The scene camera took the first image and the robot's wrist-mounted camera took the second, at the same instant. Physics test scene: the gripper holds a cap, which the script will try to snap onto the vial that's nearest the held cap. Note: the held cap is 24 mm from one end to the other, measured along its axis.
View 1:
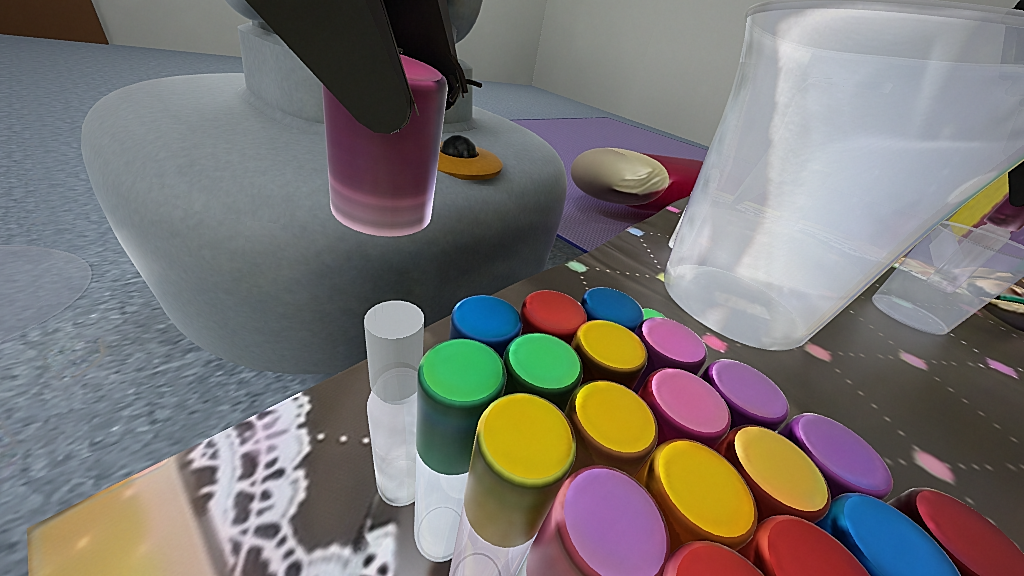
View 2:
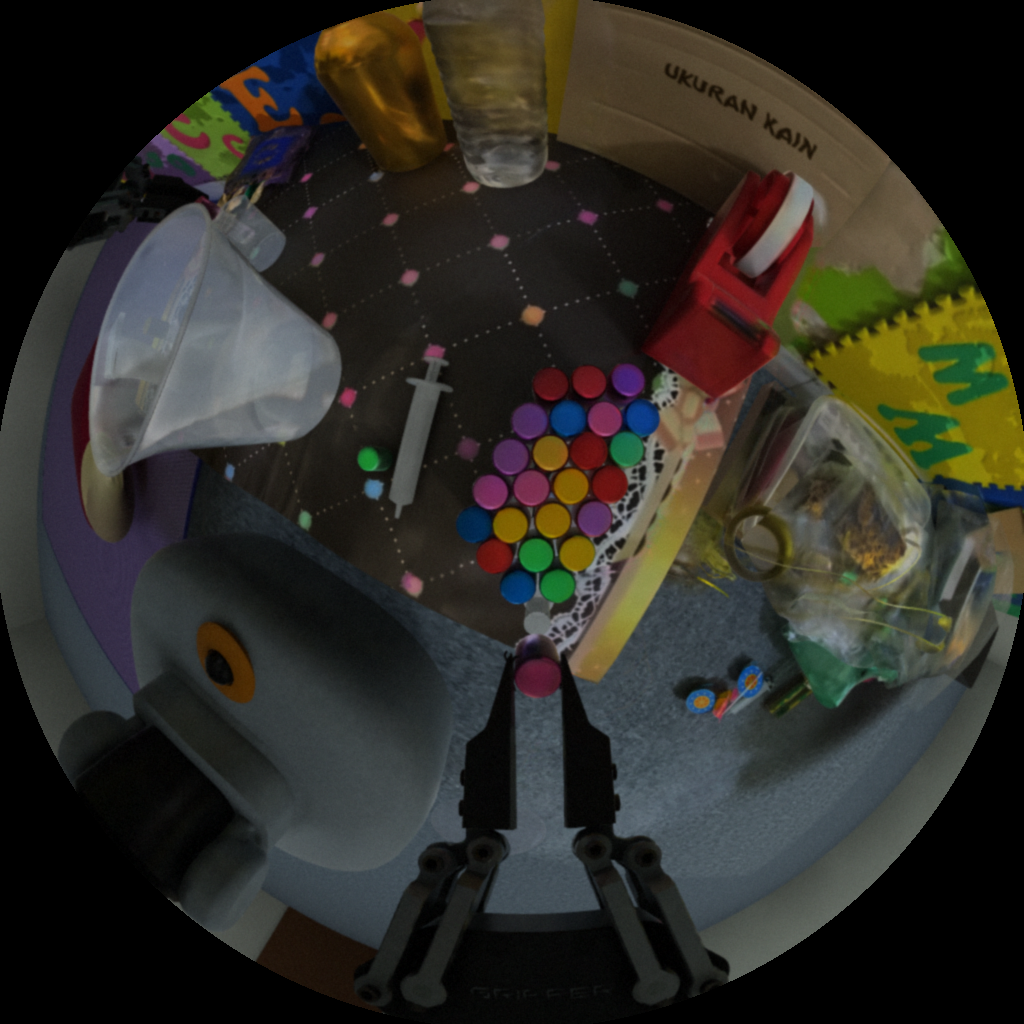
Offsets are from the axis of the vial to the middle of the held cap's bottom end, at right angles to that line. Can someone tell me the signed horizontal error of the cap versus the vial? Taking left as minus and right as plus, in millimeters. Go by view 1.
-1.5 mm
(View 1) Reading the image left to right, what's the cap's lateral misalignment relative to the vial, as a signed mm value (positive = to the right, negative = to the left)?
-1.5 mm
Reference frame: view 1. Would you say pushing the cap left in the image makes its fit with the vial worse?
Yes
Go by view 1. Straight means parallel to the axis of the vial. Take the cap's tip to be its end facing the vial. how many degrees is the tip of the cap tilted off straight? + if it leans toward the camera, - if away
-6°
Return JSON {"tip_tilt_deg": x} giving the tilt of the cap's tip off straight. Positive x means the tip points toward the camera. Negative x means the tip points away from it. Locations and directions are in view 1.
{"tip_tilt_deg": -6}
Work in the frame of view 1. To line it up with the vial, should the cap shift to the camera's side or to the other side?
the camera's side
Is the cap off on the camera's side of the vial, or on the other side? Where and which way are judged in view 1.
the other side
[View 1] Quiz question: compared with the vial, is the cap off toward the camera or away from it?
Away from it
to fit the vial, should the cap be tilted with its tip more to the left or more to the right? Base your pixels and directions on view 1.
right
